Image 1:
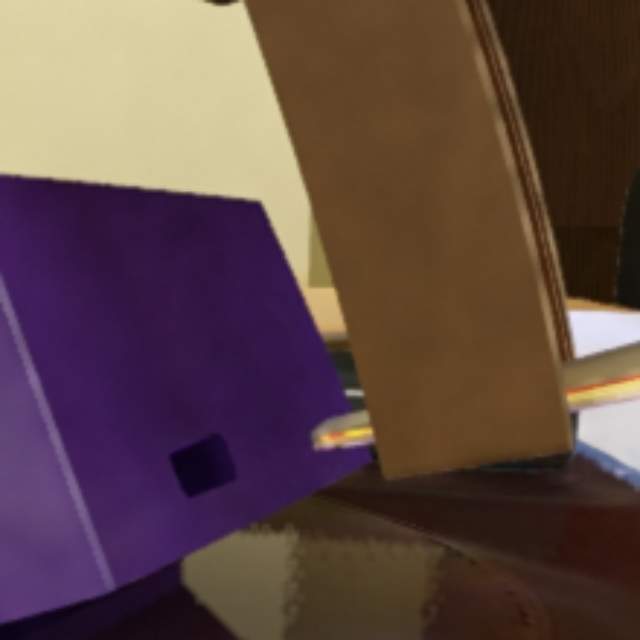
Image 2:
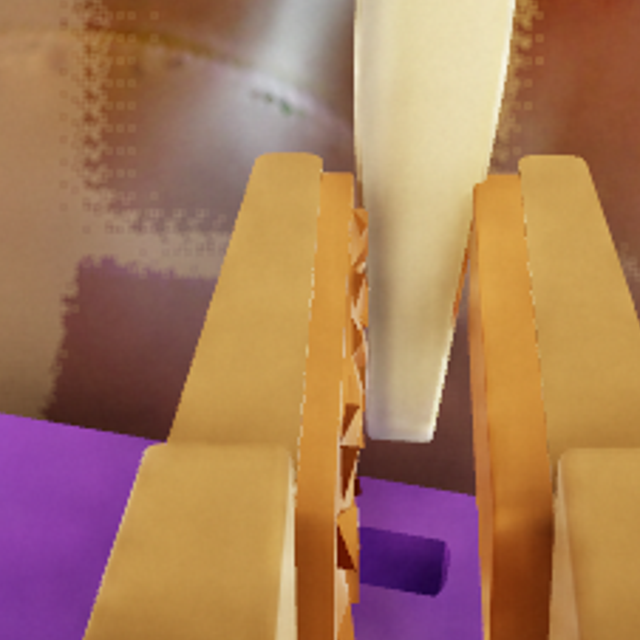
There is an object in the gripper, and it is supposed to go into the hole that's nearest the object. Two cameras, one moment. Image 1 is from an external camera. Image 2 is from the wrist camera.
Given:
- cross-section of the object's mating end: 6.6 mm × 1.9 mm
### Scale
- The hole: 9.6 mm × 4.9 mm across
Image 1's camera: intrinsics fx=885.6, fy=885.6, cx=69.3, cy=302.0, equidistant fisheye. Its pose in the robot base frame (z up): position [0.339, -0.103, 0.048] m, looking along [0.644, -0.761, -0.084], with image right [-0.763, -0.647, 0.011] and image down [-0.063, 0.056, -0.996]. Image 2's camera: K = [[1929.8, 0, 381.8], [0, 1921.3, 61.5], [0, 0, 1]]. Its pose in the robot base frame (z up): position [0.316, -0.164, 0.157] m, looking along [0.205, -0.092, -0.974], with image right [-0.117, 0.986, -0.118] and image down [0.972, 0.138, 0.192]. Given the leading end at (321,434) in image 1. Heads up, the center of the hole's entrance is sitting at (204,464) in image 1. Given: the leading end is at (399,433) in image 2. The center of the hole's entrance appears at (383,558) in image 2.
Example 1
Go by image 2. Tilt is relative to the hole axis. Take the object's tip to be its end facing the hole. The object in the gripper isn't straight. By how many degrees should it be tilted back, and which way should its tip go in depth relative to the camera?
12°, tip away from the camera
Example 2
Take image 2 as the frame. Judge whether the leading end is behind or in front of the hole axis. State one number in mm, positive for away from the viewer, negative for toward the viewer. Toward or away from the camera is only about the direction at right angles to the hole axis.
+2
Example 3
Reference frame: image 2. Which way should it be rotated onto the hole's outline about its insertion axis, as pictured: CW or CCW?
CW
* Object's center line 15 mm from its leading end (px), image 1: (490,401)
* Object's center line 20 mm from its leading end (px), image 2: (419,192)
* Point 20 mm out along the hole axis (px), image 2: (397,380)
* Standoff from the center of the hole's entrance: 13 mm
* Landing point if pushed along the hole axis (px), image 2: (390,540)
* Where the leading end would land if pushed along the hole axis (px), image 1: (209,481)
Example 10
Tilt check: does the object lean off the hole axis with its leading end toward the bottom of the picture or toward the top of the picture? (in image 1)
Up
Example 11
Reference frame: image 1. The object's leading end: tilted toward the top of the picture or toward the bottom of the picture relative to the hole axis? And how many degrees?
12° up
